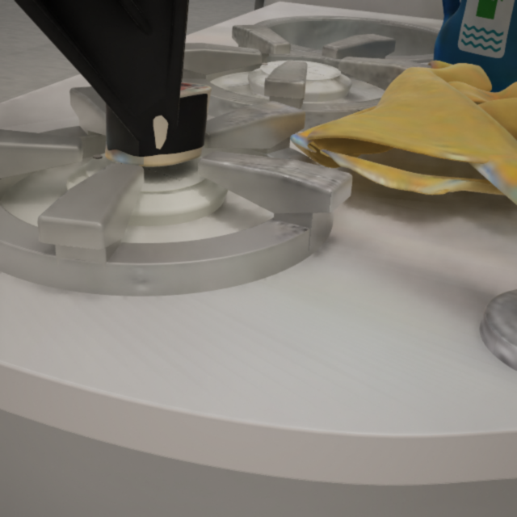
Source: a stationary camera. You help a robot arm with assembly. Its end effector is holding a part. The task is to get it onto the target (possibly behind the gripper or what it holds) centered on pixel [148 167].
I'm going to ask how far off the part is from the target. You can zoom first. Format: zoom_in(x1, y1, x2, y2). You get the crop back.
zoom_in(0, 30, 250, 280)
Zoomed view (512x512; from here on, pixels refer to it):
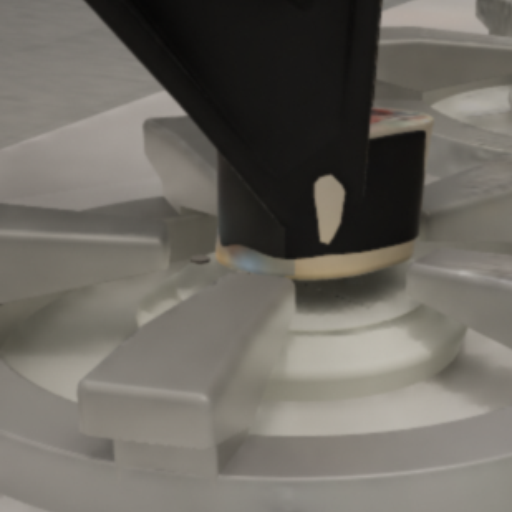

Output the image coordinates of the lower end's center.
[315, 260]

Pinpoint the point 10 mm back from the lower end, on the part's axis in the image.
[312, 200]

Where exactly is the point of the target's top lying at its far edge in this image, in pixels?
[305, 238]

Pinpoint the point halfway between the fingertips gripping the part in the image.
[338, 207]

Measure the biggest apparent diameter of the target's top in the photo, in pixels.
258 px

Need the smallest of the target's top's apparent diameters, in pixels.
90 px

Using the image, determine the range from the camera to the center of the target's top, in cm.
26.6 cm

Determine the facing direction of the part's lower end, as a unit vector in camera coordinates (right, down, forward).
[0.01, 0.94, 0.34]

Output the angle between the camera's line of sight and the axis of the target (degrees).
70°

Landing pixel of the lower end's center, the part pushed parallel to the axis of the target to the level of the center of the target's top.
[316, 283]

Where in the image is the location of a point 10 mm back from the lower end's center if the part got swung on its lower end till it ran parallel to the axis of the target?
[315, 202]

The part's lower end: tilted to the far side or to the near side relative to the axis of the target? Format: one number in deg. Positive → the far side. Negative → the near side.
-7

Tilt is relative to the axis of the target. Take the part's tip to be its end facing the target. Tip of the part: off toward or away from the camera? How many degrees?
Toward, 7°

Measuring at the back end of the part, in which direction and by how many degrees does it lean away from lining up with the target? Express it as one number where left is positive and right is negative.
+3°

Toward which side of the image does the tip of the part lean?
Right

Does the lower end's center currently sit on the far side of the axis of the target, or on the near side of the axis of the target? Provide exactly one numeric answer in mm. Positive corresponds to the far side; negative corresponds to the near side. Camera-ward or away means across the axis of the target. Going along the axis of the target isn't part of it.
-1
